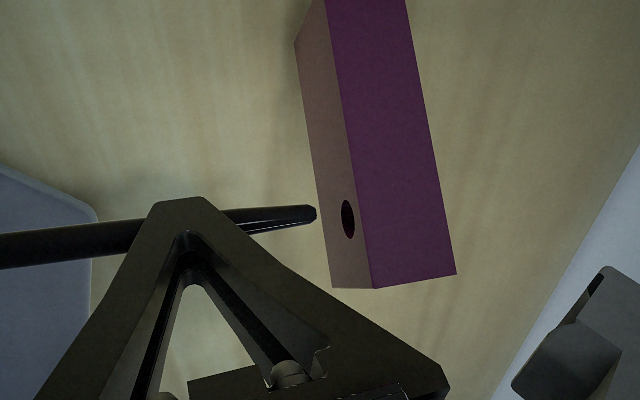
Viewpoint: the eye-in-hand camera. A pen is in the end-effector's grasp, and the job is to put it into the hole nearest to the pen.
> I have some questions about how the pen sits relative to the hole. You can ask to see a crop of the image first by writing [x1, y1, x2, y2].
[210, 100, 410, 300]
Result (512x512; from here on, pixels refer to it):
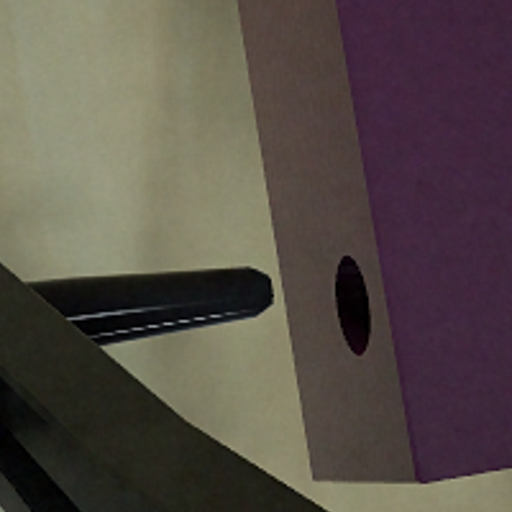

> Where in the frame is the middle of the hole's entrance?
x=352, y=305

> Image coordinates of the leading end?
x=269, y=290

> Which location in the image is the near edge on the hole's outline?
x=369, y=303

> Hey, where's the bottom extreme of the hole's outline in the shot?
x=359, y=355

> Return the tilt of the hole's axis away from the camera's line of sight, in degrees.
71°

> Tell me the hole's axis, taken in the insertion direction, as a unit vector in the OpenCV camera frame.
[0.95, -0.12, 0.27]

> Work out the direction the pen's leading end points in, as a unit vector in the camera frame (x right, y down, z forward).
[0.96, -0.11, 0.27]

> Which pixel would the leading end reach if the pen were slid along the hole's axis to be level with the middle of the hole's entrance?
x=360, y=278

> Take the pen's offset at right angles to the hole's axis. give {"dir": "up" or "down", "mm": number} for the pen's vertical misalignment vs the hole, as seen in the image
{"dir": "up", "mm": 3.0}

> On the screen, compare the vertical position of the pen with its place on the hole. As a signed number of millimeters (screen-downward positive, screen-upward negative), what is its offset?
-3.0 mm

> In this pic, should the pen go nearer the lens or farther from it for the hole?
Farther

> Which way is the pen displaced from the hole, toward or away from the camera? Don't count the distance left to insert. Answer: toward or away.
toward
